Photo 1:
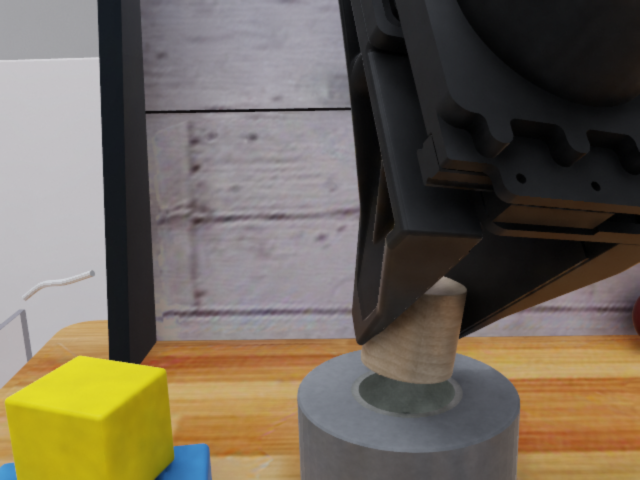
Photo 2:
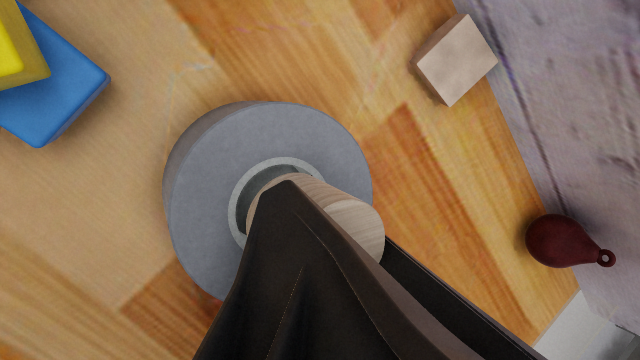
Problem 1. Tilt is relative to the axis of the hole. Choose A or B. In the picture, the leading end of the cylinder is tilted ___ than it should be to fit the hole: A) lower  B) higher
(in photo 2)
B

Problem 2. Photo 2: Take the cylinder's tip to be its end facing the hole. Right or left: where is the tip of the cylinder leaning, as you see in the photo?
left

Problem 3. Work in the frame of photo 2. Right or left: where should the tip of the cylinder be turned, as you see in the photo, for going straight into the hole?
right
